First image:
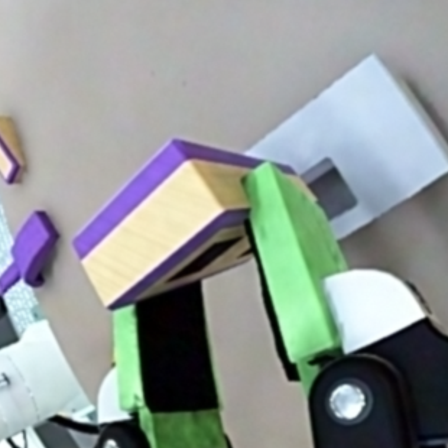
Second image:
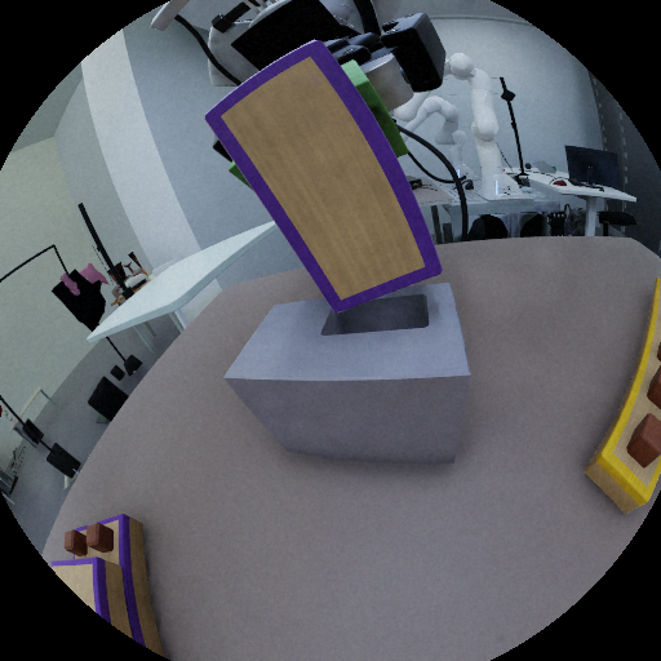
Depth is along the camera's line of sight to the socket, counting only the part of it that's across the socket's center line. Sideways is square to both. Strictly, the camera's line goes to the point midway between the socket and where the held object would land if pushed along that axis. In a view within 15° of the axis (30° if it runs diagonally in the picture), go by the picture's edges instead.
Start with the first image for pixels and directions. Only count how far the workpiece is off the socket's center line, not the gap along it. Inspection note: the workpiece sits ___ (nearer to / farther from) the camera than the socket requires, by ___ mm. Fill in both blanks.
Farther from, 6.6 mm

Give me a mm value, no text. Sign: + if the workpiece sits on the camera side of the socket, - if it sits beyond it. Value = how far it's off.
-6.6

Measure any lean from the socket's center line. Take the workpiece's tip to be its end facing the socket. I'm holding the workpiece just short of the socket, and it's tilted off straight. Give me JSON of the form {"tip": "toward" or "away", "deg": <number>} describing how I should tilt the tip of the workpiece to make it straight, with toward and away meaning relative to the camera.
{"tip": "toward", "deg": 11}

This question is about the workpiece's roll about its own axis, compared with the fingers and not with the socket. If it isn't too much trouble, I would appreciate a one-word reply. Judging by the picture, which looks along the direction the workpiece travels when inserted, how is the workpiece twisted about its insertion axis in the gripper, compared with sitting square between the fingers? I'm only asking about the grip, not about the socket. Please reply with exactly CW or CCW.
CCW

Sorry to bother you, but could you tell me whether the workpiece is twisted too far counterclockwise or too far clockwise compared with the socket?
Counterclockwise

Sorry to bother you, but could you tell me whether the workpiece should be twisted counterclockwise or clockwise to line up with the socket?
Clockwise

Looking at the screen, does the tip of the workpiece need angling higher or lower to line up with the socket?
Higher

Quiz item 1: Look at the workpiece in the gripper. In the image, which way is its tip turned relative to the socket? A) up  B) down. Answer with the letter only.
B
